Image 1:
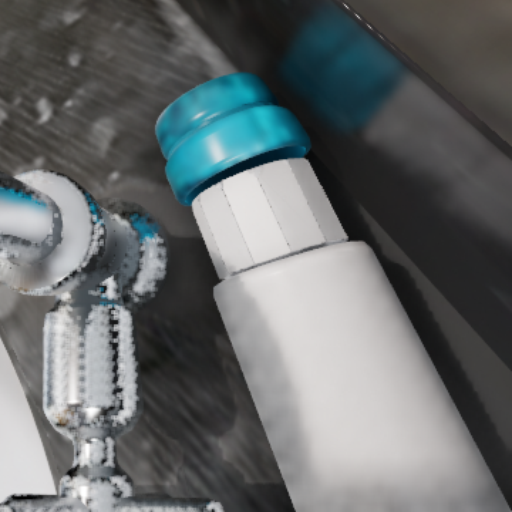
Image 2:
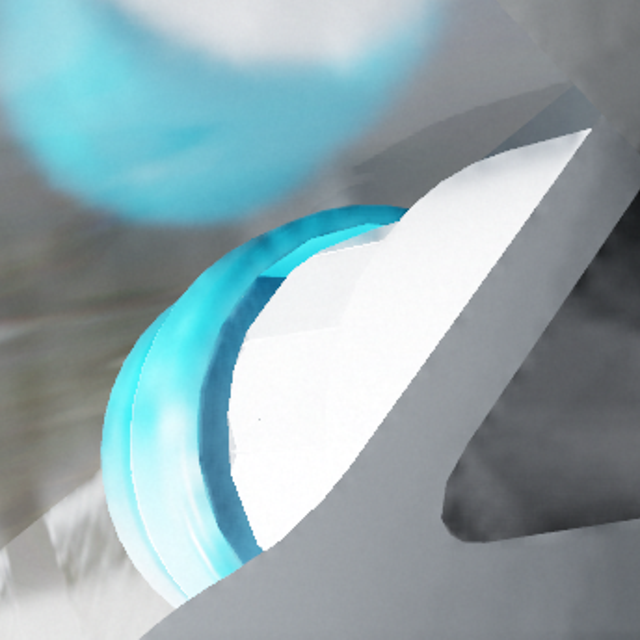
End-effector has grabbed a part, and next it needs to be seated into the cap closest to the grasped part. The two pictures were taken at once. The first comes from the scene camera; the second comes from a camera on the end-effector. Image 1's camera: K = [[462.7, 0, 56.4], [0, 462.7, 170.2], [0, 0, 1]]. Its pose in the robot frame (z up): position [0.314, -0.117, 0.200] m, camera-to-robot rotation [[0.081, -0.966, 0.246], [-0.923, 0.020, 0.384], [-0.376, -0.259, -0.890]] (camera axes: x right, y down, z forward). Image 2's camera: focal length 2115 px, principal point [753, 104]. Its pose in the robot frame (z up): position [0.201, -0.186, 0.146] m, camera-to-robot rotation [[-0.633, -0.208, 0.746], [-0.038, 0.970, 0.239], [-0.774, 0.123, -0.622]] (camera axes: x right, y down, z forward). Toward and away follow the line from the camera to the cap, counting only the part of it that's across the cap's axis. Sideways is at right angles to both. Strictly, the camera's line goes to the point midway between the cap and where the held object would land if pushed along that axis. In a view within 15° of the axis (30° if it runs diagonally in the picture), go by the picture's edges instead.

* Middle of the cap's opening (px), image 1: [243, 177]
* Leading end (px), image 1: [248, 185]
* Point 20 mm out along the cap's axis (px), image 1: [277, 242]
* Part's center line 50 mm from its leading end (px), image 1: [331, 370]
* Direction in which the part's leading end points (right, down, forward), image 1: [-0.25, -0.89, 0.38]
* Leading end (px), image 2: [412, 422]
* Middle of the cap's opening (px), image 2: [396, 428]
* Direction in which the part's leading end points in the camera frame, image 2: [-0.60, 0.15, 0.79]
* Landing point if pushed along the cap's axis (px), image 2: [399, 425]
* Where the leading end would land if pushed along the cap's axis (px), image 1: [244, 177]
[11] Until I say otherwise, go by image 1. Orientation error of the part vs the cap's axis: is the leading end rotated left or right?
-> Right
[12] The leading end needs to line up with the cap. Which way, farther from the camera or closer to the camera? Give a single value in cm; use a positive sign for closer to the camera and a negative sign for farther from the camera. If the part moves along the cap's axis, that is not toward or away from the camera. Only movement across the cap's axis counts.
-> 0.03
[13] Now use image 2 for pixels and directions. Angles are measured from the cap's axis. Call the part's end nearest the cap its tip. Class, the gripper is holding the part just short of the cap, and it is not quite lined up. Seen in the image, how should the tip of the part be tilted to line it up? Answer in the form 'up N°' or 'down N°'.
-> down 3°
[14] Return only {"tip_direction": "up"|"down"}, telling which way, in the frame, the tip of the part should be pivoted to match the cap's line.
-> {"tip_direction": "down"}
